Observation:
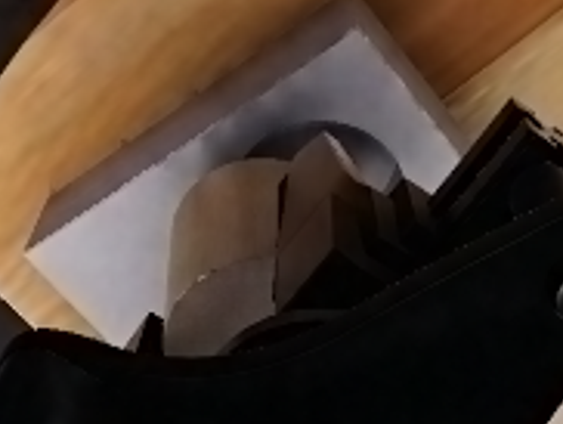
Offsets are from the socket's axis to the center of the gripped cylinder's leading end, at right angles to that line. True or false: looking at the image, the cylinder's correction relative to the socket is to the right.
True

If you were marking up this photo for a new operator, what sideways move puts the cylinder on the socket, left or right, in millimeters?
Right, 9.6 mm

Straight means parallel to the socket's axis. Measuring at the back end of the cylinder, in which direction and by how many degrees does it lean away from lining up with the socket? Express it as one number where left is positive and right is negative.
-5°

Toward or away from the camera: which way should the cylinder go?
Toward the camera

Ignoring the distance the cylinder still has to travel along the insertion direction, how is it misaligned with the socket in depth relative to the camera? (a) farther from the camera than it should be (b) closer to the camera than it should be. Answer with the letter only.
a
